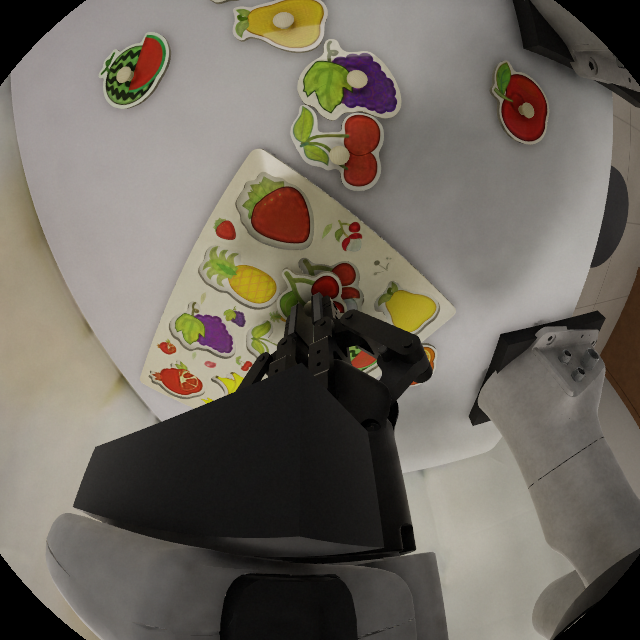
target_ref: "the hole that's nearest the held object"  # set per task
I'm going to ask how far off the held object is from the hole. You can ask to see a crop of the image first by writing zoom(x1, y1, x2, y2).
zoom(220, 220, 400, 400)
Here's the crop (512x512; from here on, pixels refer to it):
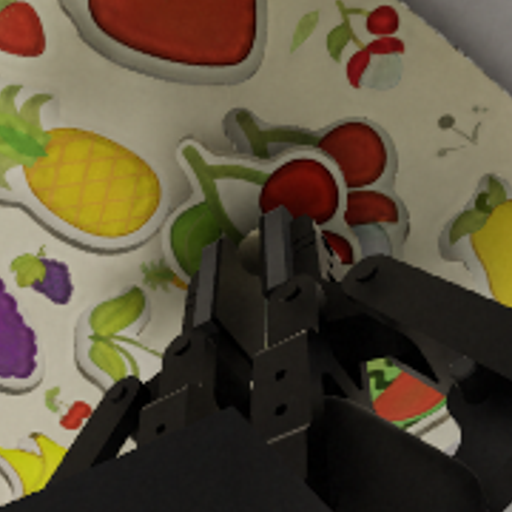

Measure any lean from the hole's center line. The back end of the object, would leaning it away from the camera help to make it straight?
Yes

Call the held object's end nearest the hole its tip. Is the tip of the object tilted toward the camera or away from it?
away

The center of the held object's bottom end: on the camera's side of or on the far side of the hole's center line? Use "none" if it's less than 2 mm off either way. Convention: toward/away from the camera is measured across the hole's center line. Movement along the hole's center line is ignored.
Far side

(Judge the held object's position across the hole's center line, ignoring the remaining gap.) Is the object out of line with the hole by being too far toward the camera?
No

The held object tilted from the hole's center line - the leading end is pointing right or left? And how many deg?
Right, 2°

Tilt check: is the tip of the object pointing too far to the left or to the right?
right

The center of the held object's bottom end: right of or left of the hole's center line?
Left
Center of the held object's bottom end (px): x=262, y=244
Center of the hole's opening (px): x=310, y=217
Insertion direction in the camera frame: [-0.04, -0.60, 0.80]
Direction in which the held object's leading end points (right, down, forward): [0.00, -0.55, 0.84]
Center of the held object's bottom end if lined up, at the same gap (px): x=310, y=224
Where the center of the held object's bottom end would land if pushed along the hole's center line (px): x=262, y=237
